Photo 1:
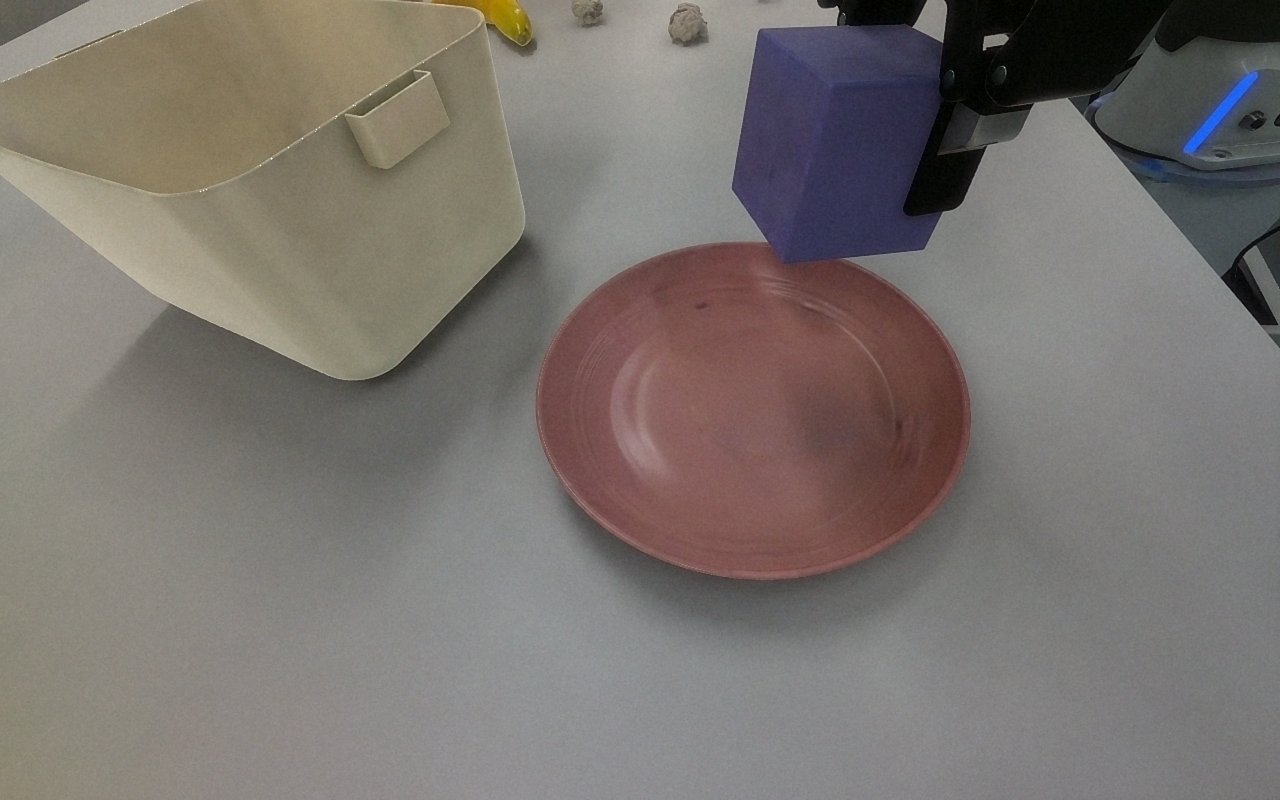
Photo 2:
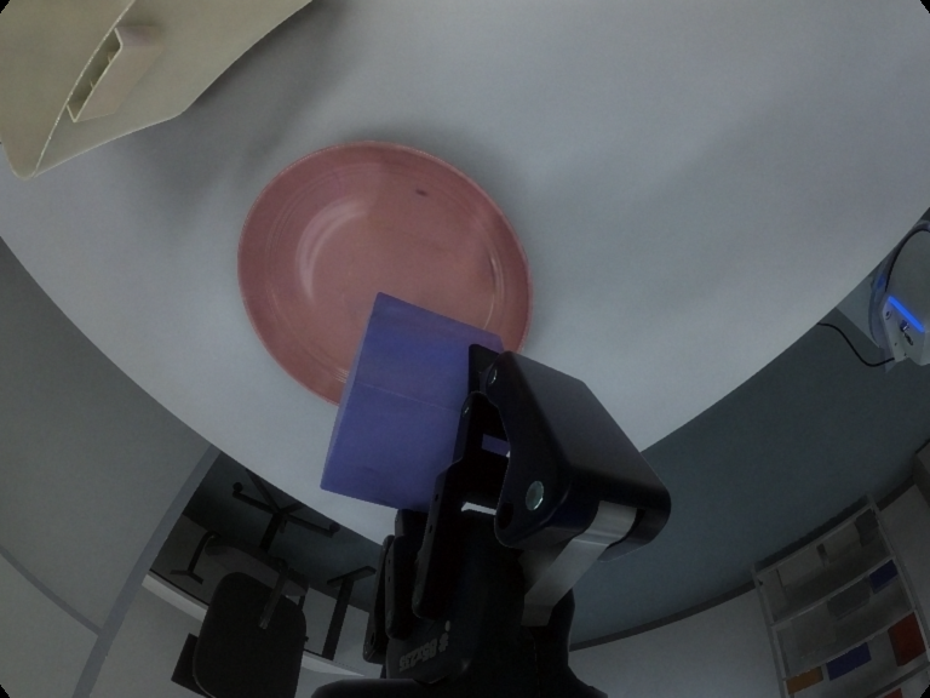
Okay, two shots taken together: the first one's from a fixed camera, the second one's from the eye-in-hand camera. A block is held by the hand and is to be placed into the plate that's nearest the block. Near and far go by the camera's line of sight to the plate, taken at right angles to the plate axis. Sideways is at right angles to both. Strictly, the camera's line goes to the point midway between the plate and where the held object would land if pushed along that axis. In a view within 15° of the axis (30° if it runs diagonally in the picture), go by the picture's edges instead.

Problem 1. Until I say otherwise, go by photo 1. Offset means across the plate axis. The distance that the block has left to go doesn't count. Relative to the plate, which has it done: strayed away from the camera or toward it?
away

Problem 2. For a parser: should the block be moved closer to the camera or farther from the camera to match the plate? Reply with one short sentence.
It should be moved closer to the camera.

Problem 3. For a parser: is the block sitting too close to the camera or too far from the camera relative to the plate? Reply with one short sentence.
It is too far from the camera.

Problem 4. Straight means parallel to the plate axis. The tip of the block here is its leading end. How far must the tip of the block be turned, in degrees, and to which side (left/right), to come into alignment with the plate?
5 degrees, right

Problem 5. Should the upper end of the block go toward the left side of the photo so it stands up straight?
Yes

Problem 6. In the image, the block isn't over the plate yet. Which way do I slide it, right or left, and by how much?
Left, 25.3 mm

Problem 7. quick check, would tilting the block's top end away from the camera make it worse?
yes
